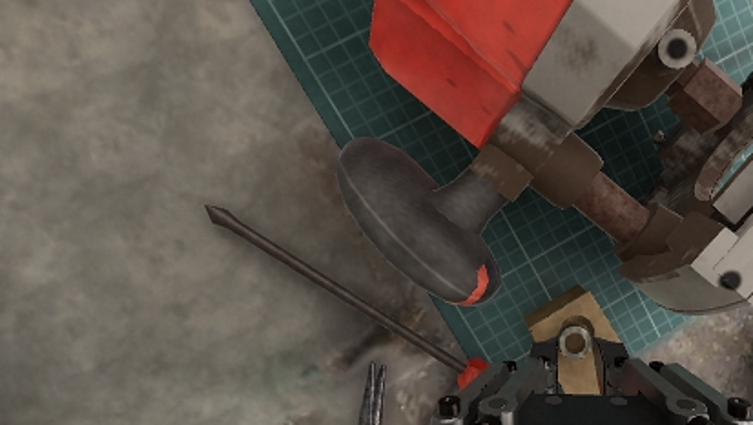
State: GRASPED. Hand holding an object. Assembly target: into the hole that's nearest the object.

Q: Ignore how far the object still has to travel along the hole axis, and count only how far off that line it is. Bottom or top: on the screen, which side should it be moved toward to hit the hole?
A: top

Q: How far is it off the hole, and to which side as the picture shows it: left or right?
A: 2.5 mm to the left

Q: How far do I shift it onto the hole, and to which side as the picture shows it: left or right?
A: 2.5 mm to the right
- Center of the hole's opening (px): (577, 333)
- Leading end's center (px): (573, 338)
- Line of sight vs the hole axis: 7 degrees

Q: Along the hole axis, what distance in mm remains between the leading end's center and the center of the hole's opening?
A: Can't tell exactly from nearly end-on: about 0 to 24 mm. A look from the side would settle it.
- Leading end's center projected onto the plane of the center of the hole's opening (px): (572, 337)
